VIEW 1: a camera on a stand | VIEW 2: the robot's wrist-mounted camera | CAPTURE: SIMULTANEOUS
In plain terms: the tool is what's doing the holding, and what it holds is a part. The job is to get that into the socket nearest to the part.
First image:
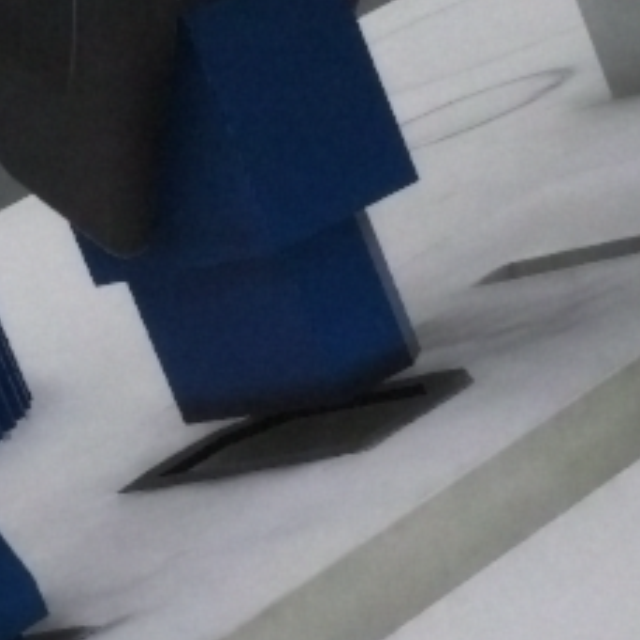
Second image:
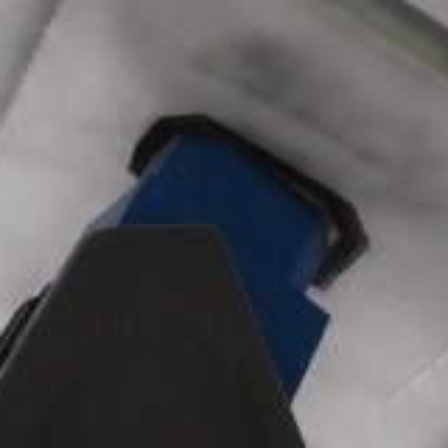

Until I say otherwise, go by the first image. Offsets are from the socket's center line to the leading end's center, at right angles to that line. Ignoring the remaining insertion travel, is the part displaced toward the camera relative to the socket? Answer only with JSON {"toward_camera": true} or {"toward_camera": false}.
{"toward_camera": false}
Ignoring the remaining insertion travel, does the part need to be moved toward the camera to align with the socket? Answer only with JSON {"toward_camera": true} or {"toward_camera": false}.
{"toward_camera": true}
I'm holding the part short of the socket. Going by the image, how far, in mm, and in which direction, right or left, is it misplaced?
2 mm, right
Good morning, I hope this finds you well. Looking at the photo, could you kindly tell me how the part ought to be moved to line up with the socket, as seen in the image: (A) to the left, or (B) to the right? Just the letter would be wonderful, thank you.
A
